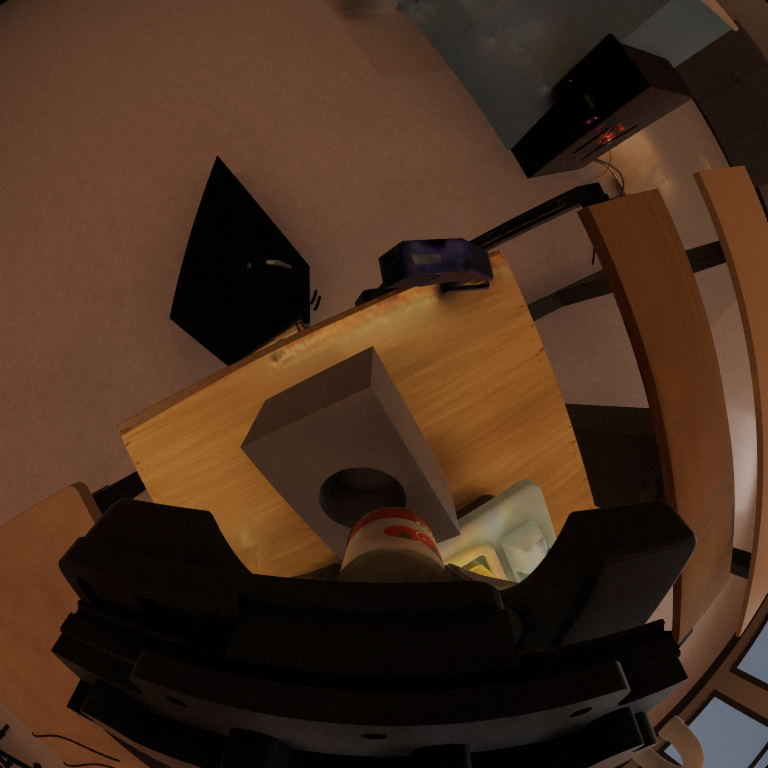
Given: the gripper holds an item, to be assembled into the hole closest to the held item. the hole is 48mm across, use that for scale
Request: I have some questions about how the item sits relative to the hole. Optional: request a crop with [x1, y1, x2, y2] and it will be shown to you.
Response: [270, 440, 500, 670]
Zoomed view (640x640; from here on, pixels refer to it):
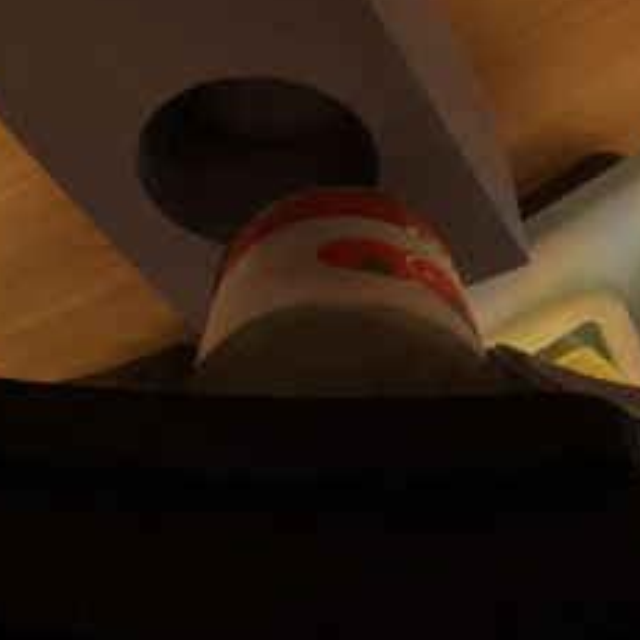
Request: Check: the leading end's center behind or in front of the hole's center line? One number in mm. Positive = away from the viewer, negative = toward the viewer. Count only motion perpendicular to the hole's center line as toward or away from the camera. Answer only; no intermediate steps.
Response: 11
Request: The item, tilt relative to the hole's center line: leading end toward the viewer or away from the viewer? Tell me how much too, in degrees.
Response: away, 30°
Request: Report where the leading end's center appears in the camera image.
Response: [338, 302]
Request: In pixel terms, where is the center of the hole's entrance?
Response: [256, 169]
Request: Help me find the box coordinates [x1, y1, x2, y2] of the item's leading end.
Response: [213, 185, 464, 410]
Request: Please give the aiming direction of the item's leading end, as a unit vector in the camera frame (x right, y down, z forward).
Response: [0.01, 0.06, 1.00]
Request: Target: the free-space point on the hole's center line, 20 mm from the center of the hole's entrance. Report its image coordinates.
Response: [252, 244]
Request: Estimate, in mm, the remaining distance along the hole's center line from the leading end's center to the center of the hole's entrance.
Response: 25 mm
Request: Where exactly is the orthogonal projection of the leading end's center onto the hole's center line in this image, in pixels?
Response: [251, 266]
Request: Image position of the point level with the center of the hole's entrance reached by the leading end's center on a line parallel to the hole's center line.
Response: [336, 206]
